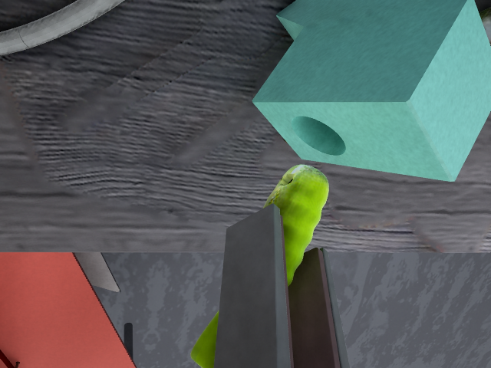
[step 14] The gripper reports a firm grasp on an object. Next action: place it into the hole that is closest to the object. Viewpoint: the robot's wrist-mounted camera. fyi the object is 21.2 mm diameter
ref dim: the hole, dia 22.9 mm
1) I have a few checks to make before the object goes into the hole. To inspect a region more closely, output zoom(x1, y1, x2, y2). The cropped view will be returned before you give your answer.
zoom(230, 60, 420, 250)
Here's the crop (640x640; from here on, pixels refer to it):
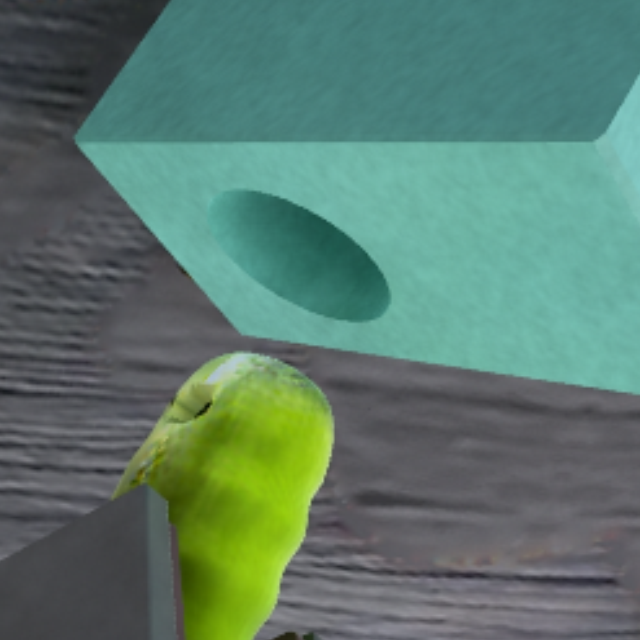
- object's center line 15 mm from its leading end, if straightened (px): [210, 485]
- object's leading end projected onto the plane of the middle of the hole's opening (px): [331, 291]
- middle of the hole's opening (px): [296, 257]
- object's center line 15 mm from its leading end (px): [220, 491]
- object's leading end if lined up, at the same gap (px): [243, 340]
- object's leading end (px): [279, 374]
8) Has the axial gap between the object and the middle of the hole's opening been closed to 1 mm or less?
no
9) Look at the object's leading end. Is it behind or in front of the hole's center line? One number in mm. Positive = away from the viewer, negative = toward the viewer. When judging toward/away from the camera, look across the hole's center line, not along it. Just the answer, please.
+2.9
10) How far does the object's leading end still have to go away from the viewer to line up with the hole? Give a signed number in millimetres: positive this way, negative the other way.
-2.9
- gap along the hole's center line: 11.6 mm
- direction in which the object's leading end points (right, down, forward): [0.46, -0.85, 0.25]
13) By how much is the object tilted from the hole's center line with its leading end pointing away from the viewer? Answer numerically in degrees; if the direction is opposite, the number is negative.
-1
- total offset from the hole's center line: 6.0 mm
